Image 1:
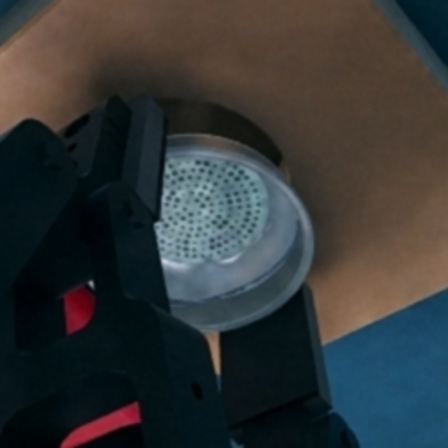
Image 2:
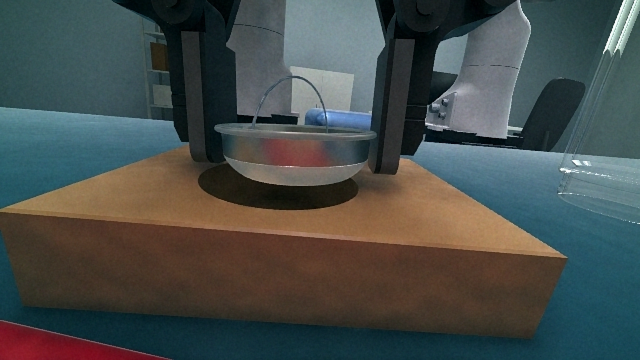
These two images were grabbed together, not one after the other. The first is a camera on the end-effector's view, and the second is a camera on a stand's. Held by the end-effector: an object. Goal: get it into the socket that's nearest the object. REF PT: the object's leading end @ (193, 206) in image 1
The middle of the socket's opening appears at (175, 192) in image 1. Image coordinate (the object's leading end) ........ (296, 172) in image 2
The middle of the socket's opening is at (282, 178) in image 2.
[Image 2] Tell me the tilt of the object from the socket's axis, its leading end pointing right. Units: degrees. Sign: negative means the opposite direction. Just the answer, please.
3
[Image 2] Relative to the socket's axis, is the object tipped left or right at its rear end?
left
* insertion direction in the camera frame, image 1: [0.07, -0.61, 0.79]
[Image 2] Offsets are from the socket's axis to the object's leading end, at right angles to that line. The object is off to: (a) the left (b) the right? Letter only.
b
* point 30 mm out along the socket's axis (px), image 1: (168, 290)
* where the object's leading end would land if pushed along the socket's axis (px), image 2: (296, 178)
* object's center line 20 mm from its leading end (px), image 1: (191, 265)
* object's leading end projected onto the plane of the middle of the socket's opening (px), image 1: (193, 201)
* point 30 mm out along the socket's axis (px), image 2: (288, 85)
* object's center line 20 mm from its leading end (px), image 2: (298, 112)
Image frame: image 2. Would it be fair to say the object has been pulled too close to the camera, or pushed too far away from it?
pushed
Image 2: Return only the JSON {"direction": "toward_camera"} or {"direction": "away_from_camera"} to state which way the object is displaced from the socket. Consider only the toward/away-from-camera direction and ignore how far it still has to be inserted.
{"direction": "away_from_camera"}
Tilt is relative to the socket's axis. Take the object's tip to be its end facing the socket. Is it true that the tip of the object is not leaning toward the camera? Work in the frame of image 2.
No
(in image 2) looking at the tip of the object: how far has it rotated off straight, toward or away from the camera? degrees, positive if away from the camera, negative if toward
-4°
